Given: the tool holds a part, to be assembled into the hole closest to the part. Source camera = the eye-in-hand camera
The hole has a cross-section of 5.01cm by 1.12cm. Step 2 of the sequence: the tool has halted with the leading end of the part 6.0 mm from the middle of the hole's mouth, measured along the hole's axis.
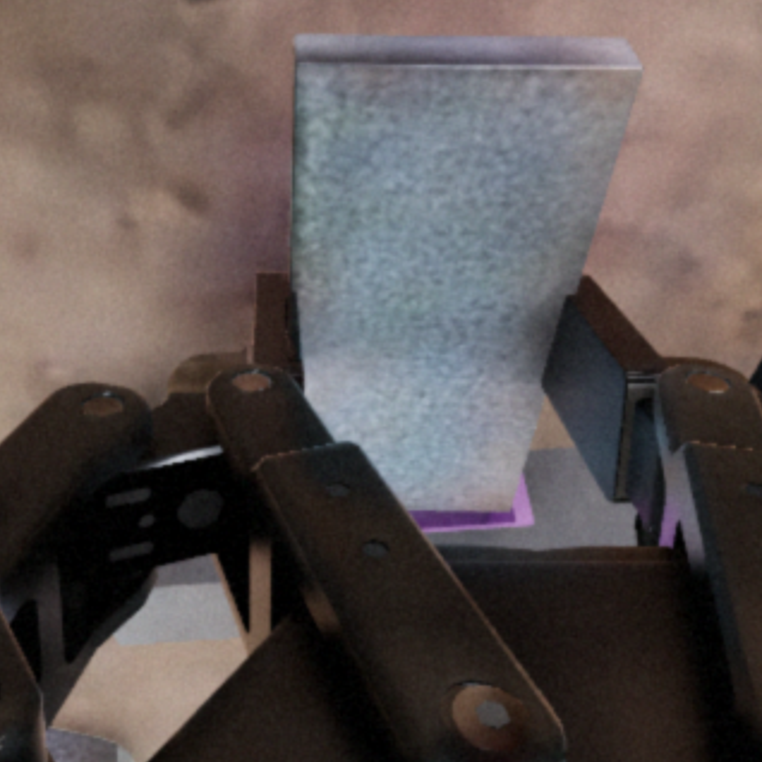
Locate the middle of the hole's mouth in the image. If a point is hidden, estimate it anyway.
(394, 504)
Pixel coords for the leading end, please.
(395, 494)
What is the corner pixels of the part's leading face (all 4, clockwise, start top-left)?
(283, 477), (502, 478), (510, 512), (284, 512)
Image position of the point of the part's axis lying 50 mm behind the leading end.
(422, 335)
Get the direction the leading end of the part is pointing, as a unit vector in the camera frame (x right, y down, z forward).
[0.00, 0.76, 0.65]
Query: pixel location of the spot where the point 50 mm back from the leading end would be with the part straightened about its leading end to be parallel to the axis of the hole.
(411, 381)
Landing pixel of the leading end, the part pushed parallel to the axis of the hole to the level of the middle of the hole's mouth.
(393, 505)
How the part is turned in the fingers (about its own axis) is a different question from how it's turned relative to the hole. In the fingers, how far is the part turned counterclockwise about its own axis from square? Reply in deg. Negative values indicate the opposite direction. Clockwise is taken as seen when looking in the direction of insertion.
0
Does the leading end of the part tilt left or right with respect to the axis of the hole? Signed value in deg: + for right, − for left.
-1
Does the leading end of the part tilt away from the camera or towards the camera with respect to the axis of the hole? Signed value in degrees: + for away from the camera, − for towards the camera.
-12
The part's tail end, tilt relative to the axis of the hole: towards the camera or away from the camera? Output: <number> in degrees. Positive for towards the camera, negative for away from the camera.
-12
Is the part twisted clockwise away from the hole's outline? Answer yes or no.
Yes
